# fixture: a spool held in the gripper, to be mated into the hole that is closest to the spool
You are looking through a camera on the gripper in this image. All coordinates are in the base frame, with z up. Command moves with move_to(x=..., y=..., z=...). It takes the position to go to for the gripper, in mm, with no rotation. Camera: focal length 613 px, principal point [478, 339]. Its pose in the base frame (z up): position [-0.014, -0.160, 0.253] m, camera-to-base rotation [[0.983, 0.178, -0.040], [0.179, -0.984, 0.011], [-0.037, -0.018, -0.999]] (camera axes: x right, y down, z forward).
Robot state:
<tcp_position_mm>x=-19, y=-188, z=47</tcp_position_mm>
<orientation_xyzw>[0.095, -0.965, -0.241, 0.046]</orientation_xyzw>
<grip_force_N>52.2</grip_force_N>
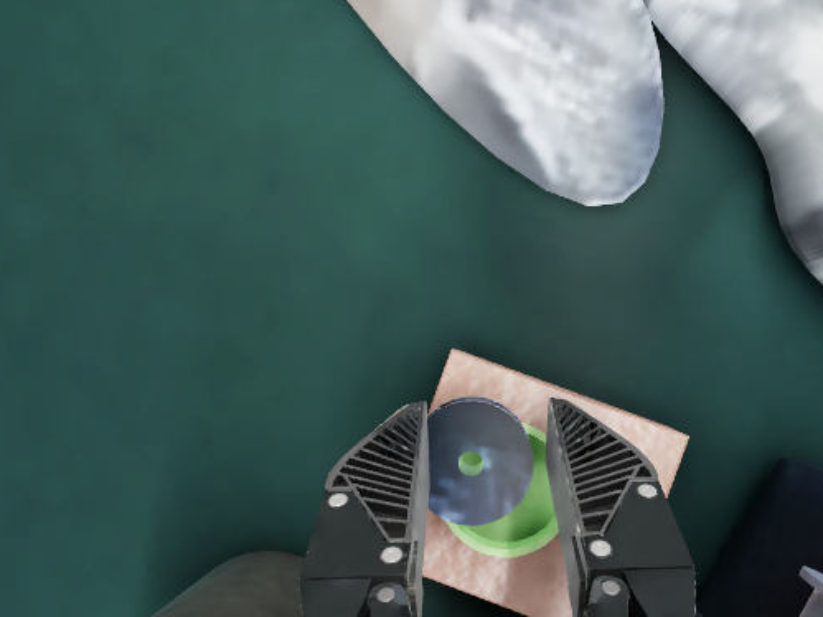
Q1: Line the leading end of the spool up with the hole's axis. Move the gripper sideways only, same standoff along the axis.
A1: move_to(x=-5, y=-199, z=47)
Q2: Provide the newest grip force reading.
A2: 52.2 N
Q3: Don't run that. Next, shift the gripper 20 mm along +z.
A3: move_to(x=-19, y=-188, z=67)
